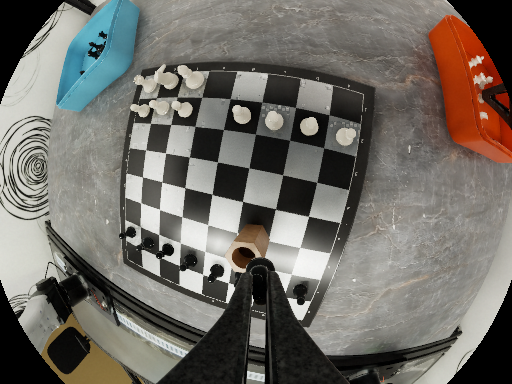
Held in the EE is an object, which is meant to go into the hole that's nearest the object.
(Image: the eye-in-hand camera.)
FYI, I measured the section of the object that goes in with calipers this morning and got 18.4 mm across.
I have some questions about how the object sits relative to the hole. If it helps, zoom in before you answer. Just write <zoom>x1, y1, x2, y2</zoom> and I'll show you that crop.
<zoom>210, 220, 320, 330</zoom>
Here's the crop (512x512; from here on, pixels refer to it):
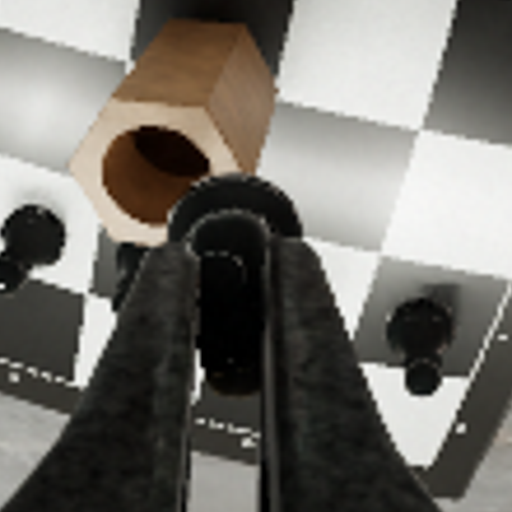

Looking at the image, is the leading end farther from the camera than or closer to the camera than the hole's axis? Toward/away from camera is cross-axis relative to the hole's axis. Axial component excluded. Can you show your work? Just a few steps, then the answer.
Leading end at (235,224), hole at (156,178)
Gap along the axis ≈ 21.1 mm
Pushed straight in, it lands at (254,158)
Its miss has a component of 54.2 px closer to the camera
Scale that way ≈ 5.35 px/mm
Offset = 54.2 / 5.35 = 10.1 mm
So: Closer

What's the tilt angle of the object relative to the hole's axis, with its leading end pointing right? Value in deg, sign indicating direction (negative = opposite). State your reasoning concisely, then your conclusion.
Leading end at (235,224)
30 mm back along its center line: (230,364)
If it were straight, that would be at (192,359)
The difference has a component of 35.9 px right
At about 9.31 px/mm, that's 35.9 / 9.31 = 3.9 mm
Its rear end leans asin(3.9 / 30) = 7° that way, so its leading end points left
So: -7
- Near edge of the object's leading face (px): (257,171)
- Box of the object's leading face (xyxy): [170, 168, 299, 276]
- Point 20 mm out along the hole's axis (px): (124,239)
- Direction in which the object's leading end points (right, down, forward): [0.04, -0.14, 0.99]
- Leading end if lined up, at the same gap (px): (122,243)
